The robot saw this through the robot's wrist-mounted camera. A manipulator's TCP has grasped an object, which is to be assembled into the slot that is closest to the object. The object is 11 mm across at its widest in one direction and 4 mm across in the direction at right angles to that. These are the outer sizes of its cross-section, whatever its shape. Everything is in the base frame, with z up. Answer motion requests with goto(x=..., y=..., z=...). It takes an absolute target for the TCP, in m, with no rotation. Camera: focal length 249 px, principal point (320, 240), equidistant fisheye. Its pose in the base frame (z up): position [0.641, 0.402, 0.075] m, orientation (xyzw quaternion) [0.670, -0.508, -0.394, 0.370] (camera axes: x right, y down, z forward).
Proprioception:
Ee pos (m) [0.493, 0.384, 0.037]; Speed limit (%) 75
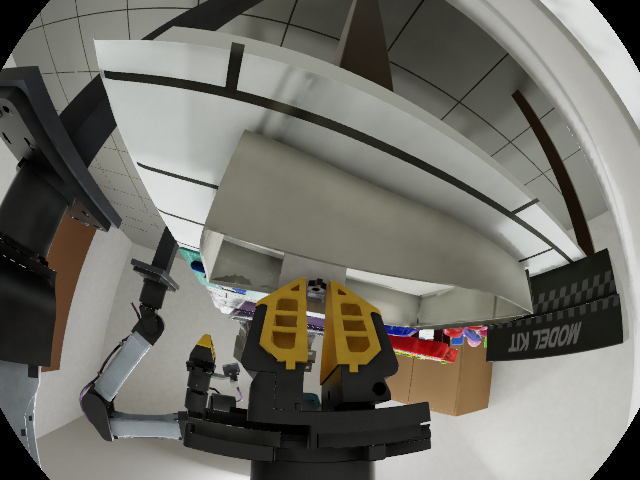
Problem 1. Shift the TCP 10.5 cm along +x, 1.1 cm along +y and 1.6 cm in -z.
goto(x=0.598, y=0.395, z=0.021)
